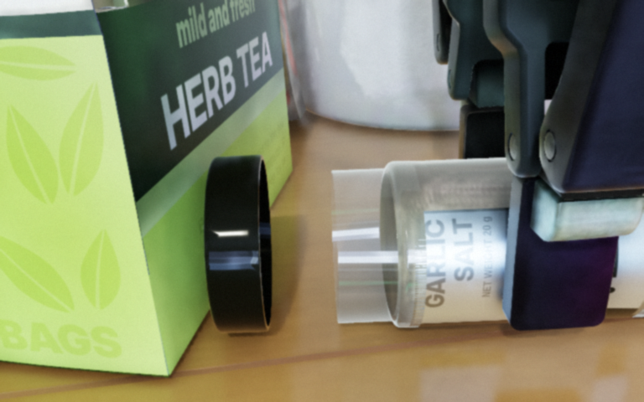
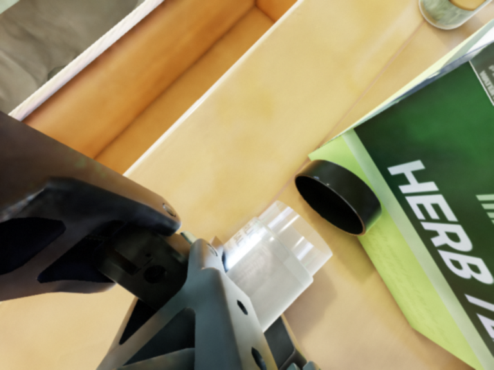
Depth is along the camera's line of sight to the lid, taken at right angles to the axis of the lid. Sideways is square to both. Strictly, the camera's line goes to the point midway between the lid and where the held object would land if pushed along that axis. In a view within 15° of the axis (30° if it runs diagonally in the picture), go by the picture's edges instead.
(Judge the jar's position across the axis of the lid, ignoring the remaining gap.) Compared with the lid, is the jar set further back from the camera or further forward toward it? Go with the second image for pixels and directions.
Further back
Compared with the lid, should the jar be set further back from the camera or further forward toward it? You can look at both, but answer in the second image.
Further forward
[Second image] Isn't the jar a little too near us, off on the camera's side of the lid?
No
